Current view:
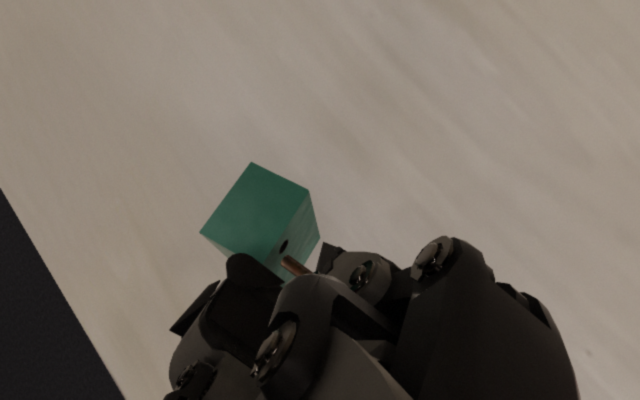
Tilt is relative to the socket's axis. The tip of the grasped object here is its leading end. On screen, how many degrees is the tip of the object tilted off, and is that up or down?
6°, up
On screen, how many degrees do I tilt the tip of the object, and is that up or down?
6°, down
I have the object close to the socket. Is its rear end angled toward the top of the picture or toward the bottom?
Bottom
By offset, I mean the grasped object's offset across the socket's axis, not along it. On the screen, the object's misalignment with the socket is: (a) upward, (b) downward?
(b) downward
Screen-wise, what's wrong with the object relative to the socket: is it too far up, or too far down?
It's too far down on the screen.
